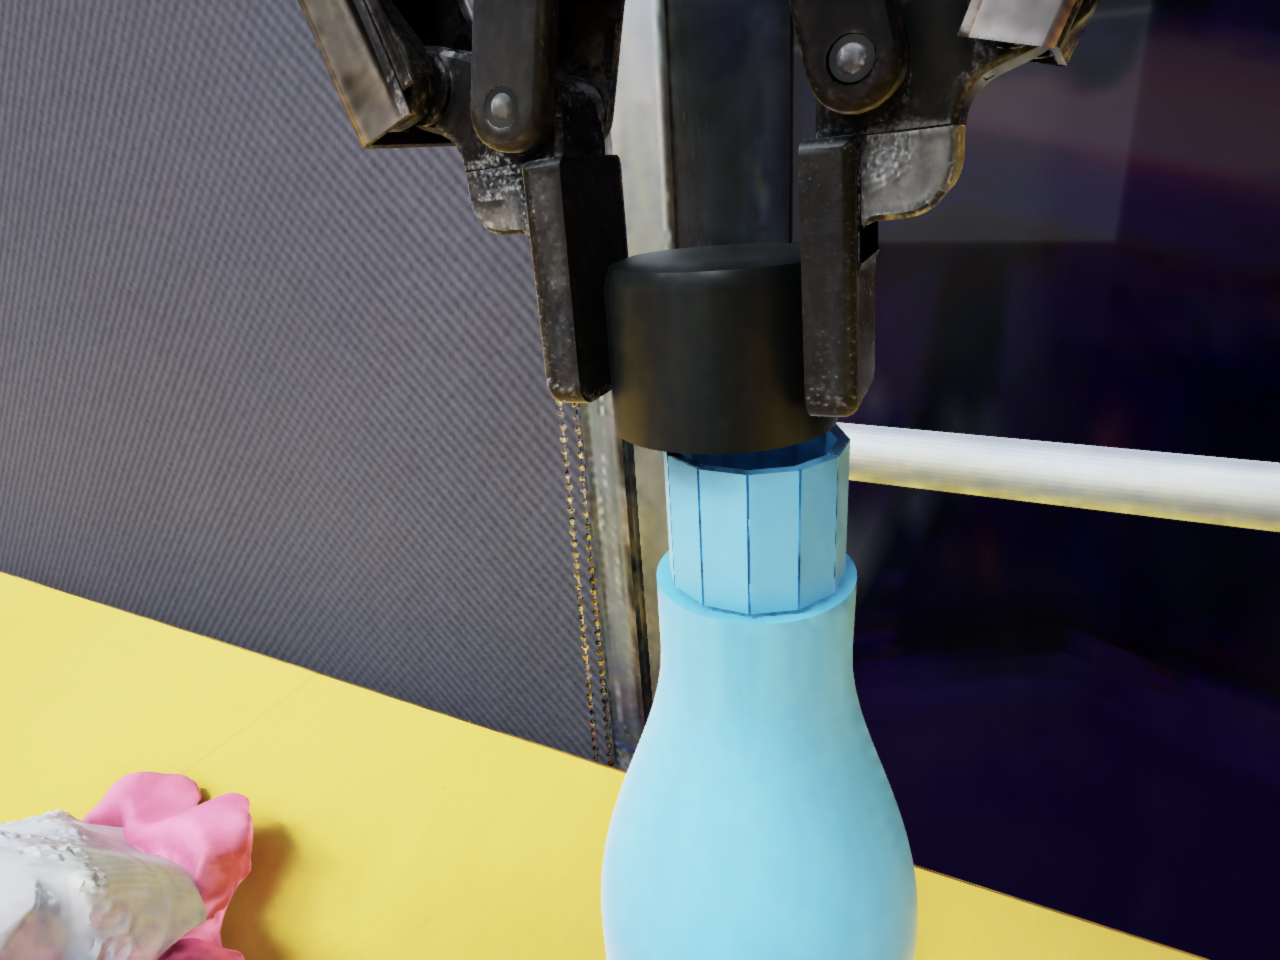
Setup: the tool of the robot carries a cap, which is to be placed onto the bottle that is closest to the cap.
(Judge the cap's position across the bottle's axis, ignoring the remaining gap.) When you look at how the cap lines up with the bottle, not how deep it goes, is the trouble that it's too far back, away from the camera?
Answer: No
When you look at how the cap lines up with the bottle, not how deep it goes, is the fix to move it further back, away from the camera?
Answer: Yes
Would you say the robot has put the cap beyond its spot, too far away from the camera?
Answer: No
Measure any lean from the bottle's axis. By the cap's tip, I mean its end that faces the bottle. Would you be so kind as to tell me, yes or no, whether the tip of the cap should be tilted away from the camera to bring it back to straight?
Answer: Yes
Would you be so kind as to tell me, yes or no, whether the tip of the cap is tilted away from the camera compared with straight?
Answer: No
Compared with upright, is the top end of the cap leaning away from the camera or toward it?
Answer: away
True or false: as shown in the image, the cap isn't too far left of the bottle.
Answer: False
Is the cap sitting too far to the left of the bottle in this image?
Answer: Yes
